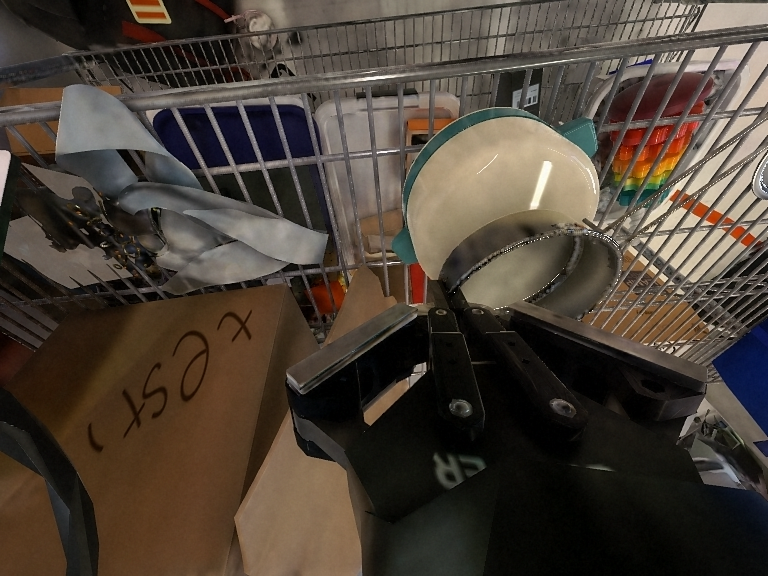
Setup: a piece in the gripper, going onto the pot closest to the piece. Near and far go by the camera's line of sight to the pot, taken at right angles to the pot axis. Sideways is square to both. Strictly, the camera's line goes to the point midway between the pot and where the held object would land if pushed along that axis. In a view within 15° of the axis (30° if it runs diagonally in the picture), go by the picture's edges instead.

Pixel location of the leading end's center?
[505, 268]
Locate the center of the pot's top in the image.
[506, 240]
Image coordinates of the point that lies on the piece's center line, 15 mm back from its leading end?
[515, 286]
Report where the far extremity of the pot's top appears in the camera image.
[531, 283]
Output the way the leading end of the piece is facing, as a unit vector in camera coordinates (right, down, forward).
[-0.13, -0.73, 0.67]
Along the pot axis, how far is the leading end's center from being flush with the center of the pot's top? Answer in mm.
20 mm
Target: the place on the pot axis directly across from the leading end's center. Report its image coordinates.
[519, 259]
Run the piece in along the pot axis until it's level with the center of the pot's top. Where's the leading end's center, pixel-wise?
[494, 249]
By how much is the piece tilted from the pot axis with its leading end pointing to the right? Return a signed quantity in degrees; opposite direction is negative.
-1
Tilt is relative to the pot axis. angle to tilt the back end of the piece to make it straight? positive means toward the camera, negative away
+3°
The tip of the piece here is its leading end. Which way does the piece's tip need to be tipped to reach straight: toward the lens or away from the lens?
Away from the lens, by 3°.
